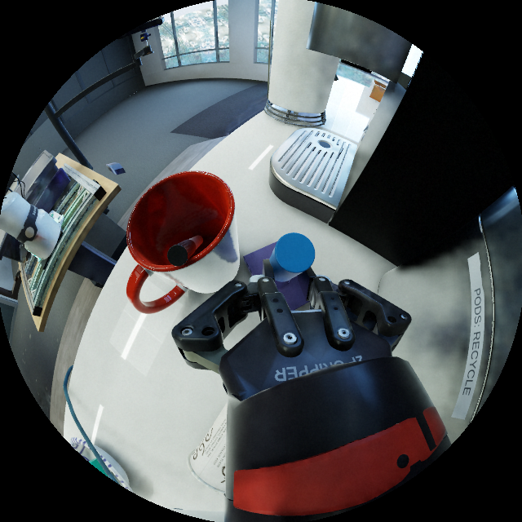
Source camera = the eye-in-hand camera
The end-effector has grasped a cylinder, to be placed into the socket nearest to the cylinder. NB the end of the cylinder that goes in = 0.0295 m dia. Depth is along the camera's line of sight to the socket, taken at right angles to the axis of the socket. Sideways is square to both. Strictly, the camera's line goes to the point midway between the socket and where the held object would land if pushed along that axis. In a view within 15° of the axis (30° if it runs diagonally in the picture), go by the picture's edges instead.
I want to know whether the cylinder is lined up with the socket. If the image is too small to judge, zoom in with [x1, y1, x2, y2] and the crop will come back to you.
[240, 220, 340, 320]
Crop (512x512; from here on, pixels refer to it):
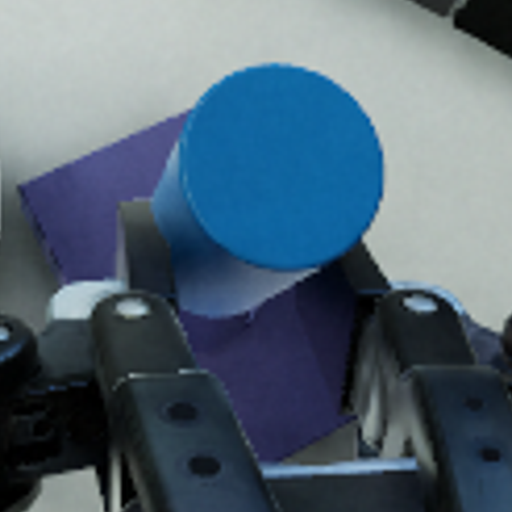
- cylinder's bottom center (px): (214, 242)
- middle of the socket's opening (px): (192, 284)
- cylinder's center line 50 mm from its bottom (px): (269, 180)
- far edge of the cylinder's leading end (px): (243, 177)
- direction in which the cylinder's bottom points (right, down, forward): [-0.05, 0.21, 0.98]

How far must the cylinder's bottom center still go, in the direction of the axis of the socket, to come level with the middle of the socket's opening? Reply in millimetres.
Unclear from this far: probably 11 to 33 mm. A closer look would settle it.
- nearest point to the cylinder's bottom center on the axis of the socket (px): (206, 253)
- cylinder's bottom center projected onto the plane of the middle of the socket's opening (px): (199, 274)
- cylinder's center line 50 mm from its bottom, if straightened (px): (261, 135)

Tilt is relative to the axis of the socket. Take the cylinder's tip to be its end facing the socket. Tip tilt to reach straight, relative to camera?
7° toward the camera.

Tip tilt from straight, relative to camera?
7° away from the camera.

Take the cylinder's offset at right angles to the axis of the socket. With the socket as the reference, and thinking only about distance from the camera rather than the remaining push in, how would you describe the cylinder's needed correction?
Closer to the camera

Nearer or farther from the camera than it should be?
farther

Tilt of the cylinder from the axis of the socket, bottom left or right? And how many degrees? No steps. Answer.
left, 4°
